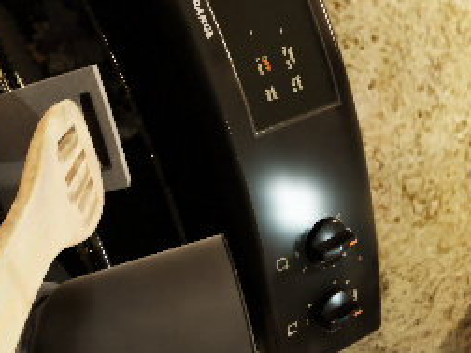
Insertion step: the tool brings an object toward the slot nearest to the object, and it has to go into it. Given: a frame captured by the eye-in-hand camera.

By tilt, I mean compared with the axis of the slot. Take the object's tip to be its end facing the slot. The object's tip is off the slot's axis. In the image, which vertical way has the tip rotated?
Up

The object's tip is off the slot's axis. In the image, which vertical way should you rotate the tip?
Down

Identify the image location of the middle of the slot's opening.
(93,132)

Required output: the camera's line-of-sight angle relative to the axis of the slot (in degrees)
11

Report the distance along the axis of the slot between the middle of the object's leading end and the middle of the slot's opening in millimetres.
Unclear when looking along the axis: probably 0 to 28 mm. A side view would settle it.

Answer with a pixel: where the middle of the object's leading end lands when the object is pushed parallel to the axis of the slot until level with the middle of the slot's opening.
(91,136)

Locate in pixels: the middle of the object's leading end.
(87,142)
